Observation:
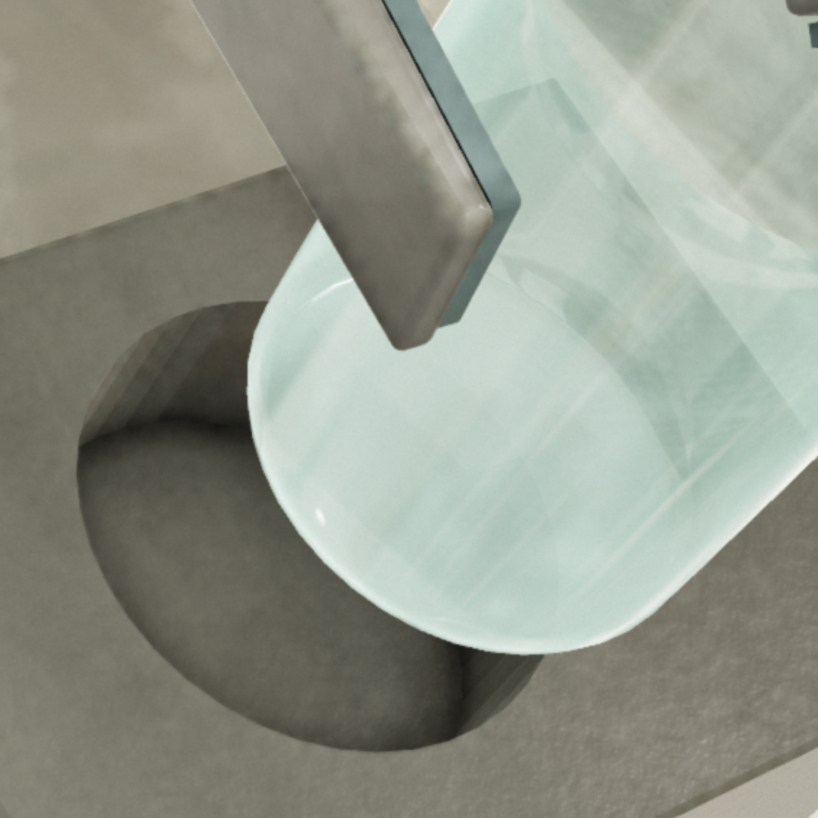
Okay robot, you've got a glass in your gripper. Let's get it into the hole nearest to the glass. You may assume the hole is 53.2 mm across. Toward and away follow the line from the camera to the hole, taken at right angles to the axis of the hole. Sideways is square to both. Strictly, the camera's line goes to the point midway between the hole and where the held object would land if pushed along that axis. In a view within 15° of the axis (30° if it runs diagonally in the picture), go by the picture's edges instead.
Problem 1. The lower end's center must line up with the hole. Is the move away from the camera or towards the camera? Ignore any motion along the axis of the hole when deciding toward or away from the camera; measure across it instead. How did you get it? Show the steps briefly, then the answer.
Lower end at (464, 451), hole at (322, 518)
Gap along the axis ≈ 4.3 mm
Pushed straight in, it lands at (446, 473)
Its miss has a component of 112.4 px away from the camera
Scale that way ≈ 7.35 px/mm
Offset = 112.4 / 7.35 = 15.3 mm
Final answer: Towards
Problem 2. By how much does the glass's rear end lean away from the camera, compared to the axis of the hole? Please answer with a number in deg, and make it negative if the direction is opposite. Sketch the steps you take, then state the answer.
If it were straight, the glass would be seen about 42° from end-on
It's seen about 43° from end-on
Its rear end leans 43 - 42 = 1° away from the camera, so its lower end points towards the camera
Final answer: 1
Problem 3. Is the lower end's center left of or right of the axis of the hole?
Right
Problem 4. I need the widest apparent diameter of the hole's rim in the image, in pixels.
523 px
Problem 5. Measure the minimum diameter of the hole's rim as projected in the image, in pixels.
400 px
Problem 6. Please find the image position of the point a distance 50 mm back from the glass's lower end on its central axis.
(693, 163)
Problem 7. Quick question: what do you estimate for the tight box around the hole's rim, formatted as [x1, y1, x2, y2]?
[77, 301, 558, 751]
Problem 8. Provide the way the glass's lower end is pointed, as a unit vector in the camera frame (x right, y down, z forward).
[-0.34, 0.53, 0.78]
